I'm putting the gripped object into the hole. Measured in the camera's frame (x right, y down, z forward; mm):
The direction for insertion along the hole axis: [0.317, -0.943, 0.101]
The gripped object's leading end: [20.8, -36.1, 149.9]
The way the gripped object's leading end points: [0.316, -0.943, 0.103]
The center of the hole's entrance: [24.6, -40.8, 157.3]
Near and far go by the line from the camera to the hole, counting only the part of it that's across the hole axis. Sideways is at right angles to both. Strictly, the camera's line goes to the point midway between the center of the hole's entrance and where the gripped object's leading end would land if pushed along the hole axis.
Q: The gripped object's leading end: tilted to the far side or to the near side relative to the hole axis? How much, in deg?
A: 0 deg

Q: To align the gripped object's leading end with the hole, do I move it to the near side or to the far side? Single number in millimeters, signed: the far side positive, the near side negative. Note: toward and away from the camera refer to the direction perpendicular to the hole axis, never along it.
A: 6.9

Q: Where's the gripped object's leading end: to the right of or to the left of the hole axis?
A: Left

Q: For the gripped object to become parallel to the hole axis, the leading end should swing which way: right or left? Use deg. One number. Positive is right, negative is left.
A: 0
